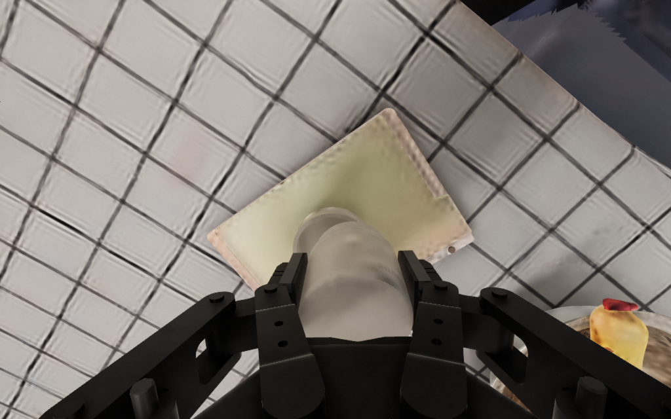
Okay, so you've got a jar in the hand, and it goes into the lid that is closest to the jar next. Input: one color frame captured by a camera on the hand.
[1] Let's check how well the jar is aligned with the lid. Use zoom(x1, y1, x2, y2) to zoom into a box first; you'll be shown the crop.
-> zoom(260, 170, 440, 350)
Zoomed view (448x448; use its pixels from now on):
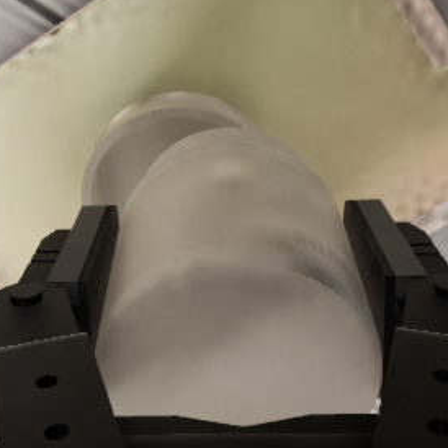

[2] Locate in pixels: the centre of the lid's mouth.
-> (180, 201)

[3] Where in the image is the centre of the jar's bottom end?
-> (229, 210)

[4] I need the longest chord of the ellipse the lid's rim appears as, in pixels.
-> 181

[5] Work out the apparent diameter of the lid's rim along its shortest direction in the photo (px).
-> 162

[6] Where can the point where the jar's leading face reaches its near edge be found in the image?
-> (231, 127)

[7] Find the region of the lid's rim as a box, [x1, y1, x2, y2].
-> [90, 117, 270, 280]

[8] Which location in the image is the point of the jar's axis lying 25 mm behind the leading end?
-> (232, 276)

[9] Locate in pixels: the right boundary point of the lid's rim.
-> (271, 202)

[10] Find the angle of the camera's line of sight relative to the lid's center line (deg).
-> 26

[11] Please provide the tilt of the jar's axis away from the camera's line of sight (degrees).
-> 31

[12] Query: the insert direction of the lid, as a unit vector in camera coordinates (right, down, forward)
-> [0.02, -0.31, 0.95]

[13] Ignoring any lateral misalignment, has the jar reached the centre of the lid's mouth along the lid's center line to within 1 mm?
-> no

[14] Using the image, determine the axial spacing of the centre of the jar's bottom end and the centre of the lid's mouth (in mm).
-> 5.6

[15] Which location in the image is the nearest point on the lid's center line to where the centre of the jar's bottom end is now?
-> (179, 212)

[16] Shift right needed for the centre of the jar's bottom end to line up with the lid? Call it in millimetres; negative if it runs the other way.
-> -11.3

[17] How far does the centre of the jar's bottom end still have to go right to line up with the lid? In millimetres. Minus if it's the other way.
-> -11.3

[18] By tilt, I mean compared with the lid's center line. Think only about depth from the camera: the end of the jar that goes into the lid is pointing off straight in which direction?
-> Toward the camera

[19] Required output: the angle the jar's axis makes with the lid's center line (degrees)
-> 5
